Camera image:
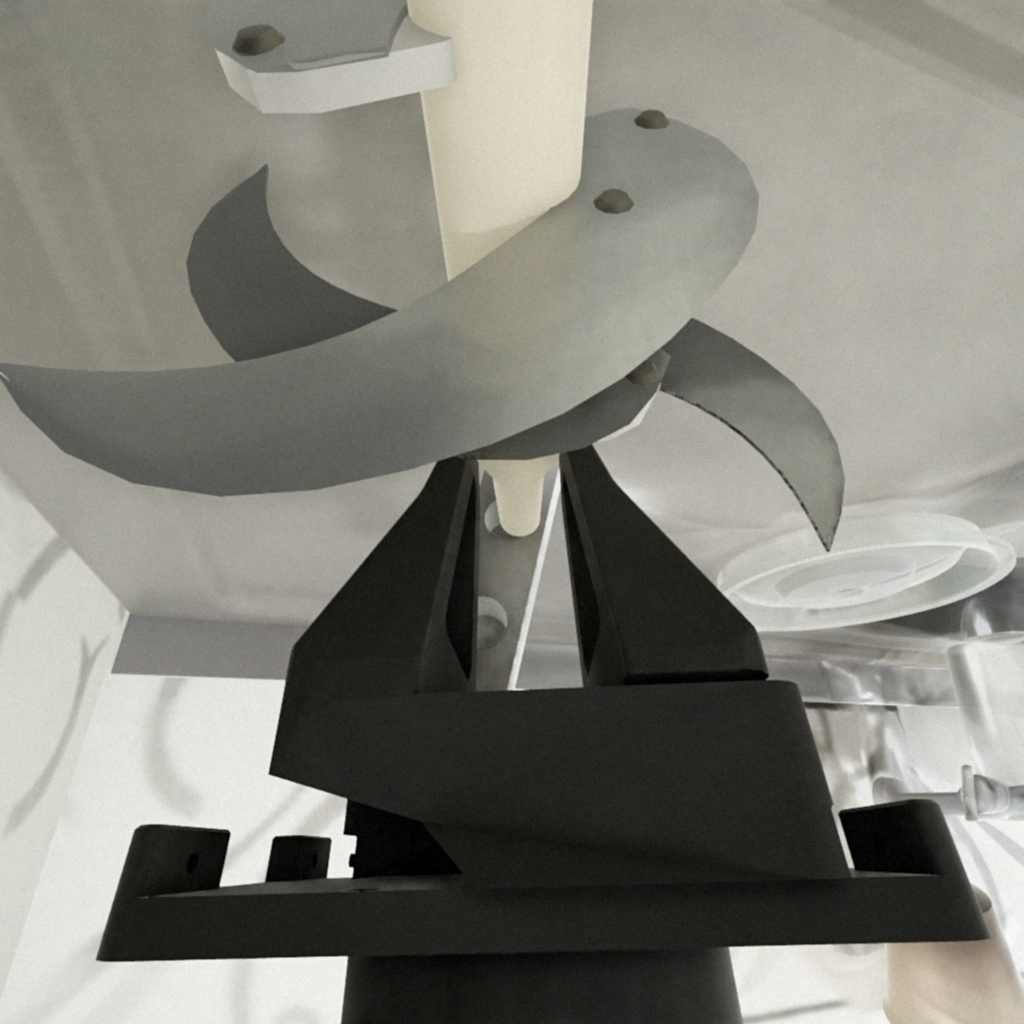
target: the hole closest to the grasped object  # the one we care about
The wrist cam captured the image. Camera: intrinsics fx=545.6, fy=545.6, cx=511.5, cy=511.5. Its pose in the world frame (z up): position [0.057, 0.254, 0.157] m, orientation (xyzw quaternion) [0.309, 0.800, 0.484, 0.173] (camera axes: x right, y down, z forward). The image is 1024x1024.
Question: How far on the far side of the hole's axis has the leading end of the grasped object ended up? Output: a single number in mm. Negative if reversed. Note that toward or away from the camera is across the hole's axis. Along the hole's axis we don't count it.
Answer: -2.0
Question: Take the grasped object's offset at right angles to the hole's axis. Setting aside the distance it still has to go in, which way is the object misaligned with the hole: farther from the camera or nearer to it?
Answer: Nearer
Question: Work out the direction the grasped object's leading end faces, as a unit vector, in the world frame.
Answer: [0.64, 0.77, 0.07]
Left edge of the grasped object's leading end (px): x=500, y=519
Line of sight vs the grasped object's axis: 31°
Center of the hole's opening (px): x=508, y=518
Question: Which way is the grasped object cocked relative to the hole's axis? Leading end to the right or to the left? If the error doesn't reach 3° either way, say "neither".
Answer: neither
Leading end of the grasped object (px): x=519, y=519
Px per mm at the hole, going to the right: 3.2
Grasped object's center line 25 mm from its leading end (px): x=518, y=470
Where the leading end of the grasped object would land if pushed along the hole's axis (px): x=519, y=523
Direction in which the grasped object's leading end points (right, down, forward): [0.03, 0.53, 0.85]
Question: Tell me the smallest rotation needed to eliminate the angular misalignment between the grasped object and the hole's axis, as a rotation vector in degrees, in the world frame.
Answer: [-3, 3, -1]
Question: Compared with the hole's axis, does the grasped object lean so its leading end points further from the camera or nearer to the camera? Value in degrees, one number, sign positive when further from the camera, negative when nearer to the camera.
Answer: -4
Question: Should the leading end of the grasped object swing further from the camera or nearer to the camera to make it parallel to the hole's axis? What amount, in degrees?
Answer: 4° further
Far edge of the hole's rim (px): x=508, y=496
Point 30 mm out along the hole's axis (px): x=507, y=465
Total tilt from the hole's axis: 4°
